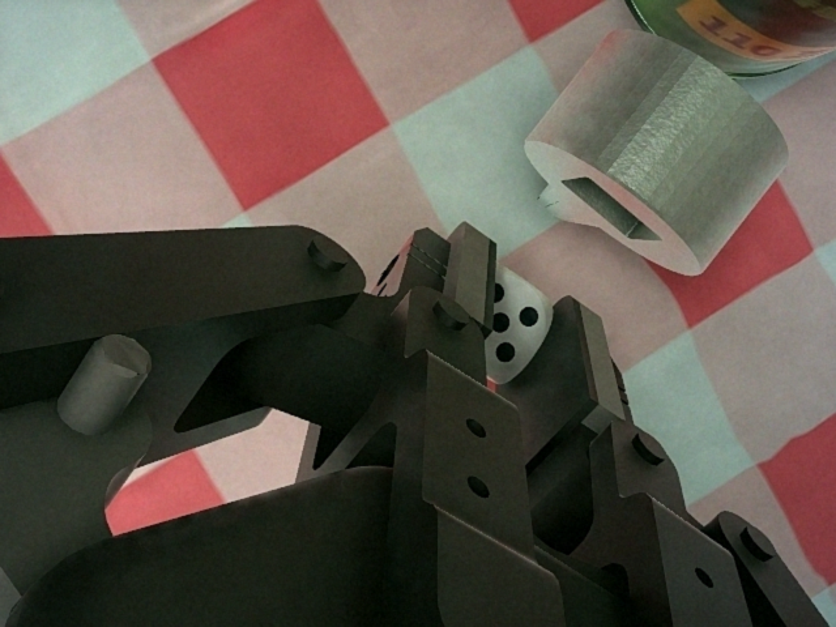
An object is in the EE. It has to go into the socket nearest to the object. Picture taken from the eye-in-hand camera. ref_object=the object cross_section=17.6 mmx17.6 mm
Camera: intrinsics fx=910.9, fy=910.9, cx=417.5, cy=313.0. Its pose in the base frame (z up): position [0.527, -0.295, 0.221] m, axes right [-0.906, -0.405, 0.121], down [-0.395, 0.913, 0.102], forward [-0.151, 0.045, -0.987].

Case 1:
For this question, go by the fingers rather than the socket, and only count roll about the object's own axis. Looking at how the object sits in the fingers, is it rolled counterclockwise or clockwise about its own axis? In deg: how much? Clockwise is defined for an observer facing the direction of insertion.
1° counterclockwise
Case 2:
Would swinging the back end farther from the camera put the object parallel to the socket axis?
Yes
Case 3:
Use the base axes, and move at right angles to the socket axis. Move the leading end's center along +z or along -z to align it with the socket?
-z
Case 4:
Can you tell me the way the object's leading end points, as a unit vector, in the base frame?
[-0.18, -0.98, -0.08]
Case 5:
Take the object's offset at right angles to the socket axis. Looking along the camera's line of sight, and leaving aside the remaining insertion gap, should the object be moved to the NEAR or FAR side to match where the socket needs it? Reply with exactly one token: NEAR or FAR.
FAR
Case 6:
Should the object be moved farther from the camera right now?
Yes
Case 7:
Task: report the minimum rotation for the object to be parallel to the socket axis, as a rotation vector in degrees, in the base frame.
[-4, 1, -4]
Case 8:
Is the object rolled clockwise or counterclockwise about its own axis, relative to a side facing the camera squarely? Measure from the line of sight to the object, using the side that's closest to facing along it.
Clockwise
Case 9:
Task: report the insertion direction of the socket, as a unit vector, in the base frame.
[-0.25, -0.97, 0.00]
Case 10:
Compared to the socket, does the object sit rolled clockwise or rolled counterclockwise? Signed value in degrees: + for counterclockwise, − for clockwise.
-1
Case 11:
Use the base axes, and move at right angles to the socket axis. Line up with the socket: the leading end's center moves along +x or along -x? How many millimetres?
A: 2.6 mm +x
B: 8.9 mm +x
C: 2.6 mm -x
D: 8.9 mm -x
D
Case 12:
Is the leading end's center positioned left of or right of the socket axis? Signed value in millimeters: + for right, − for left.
-6.1
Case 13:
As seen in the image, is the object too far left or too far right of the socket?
Too far left
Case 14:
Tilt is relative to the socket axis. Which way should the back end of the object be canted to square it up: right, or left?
It should be canted left.
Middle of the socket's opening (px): [609, 209]
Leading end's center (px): [513, 279]
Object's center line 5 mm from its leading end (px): [498, 302]
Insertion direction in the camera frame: [0.62, -0.79, -0.01]
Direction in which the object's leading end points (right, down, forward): [0.55, -0.83, 0.06]
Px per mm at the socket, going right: 5.1
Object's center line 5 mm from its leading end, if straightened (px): [496, 301]
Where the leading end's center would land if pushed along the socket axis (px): [593, 177]
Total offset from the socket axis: 14.8 mm
